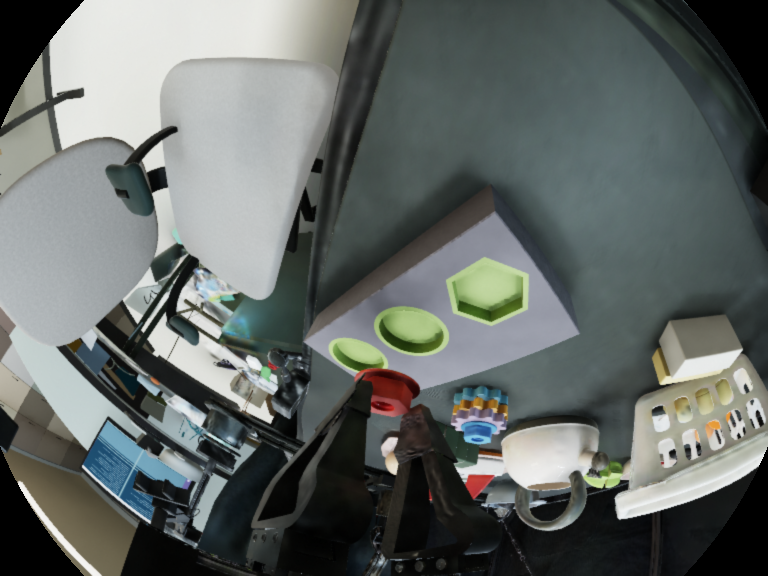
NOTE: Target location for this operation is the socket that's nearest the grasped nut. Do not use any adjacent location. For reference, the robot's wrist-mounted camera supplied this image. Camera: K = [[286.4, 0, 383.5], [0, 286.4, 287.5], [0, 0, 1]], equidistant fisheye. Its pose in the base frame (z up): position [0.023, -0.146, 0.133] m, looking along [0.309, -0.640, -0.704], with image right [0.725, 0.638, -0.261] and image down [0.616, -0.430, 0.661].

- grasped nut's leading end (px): [387, 384]
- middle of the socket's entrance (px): [410, 333]
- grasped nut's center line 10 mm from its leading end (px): [383, 401]
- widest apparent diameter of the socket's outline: 66 px
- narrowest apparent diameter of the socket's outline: 40 px
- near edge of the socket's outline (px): [417, 312]
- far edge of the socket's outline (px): [405, 351]
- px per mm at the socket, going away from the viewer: 1.1
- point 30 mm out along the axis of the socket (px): [399, 377]
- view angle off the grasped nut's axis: 64°
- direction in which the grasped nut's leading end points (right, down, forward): [0.20, -0.68, 0.70]
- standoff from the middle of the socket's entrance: 34.1 mm
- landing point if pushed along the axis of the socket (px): [402, 334]
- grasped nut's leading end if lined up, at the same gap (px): [397, 384]

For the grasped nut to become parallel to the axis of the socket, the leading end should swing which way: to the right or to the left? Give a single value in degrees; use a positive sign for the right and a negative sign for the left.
4

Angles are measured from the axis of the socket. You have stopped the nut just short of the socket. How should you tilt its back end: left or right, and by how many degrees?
Left, 4°

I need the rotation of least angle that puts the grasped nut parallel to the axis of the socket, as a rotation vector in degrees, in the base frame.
[2, -3, 0]

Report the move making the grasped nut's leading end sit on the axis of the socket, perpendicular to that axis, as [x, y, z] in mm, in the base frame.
[2.0, 5.4, 0.0]

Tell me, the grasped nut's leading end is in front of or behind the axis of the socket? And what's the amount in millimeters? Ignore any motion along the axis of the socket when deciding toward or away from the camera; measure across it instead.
3.3 mm behind

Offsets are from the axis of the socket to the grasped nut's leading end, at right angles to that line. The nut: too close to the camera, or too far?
Too far

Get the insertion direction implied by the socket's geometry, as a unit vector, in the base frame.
[0.00, 0.00, -1.00]

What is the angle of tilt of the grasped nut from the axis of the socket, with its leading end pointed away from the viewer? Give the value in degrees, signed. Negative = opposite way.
-1
